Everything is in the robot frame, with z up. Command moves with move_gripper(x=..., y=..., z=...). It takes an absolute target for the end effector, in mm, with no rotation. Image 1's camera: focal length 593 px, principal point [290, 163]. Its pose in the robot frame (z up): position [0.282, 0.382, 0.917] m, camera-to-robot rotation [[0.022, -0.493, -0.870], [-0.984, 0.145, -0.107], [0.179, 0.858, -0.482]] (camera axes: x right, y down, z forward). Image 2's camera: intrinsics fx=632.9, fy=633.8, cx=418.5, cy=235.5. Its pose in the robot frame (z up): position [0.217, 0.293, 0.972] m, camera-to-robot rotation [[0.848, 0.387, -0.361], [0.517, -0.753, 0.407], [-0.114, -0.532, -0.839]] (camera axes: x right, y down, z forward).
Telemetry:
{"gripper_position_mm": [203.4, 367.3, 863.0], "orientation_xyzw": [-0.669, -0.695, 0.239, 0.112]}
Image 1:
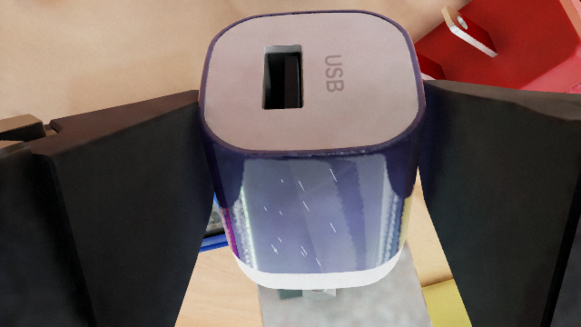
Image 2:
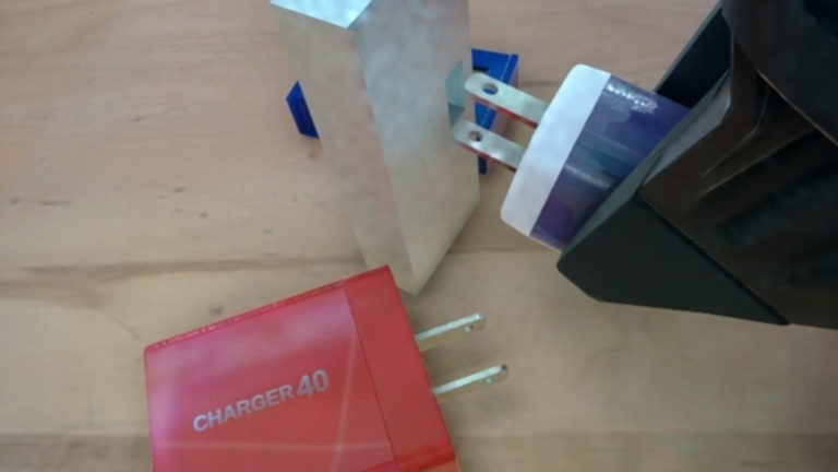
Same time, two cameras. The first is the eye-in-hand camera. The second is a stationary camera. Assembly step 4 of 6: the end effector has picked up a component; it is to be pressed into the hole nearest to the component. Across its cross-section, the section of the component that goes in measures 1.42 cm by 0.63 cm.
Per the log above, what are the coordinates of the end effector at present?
[203.4, 367.3, 863.0]
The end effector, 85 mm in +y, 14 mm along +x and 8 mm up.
move_gripper(x=217.4, y=452.3, z=871.0)
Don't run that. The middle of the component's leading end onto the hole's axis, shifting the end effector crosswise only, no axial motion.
move_gripper(x=203.4, y=372.5, z=859.4)
